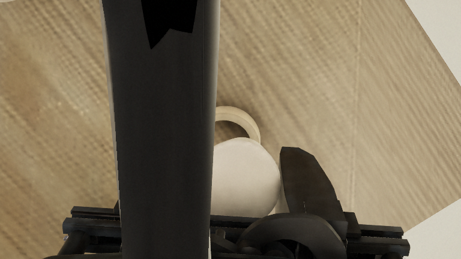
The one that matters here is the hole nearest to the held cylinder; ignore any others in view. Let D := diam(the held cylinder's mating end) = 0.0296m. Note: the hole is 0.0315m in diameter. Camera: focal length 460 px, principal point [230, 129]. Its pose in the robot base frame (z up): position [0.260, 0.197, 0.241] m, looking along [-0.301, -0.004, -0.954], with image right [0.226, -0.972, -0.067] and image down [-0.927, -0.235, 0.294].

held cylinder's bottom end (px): [241, 165]
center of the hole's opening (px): [223, 147]
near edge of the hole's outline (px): [228, 120]
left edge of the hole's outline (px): [195, 142]
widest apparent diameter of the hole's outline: 57 px
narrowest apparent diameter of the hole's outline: 53 px
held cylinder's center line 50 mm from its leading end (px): [237, 173]
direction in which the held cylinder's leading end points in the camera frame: [0.06, 0.00, 1.00]
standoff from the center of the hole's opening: 20.6 mm
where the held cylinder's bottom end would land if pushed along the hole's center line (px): [243, 151]
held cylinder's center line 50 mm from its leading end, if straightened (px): [236, 208]
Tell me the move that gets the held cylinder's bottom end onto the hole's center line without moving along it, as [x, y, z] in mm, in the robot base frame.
[-0.3, 11.4, 0.0]
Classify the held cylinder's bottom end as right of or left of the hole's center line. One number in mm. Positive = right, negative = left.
11.3
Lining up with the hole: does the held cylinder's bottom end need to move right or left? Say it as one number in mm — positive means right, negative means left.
-11.3
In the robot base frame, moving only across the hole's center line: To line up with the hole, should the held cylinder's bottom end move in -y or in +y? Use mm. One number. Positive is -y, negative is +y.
-11.4
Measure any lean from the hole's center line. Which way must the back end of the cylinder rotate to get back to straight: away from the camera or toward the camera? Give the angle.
Away from the camera, 17°
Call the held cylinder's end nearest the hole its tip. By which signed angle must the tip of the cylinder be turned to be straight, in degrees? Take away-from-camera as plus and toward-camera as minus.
-17°
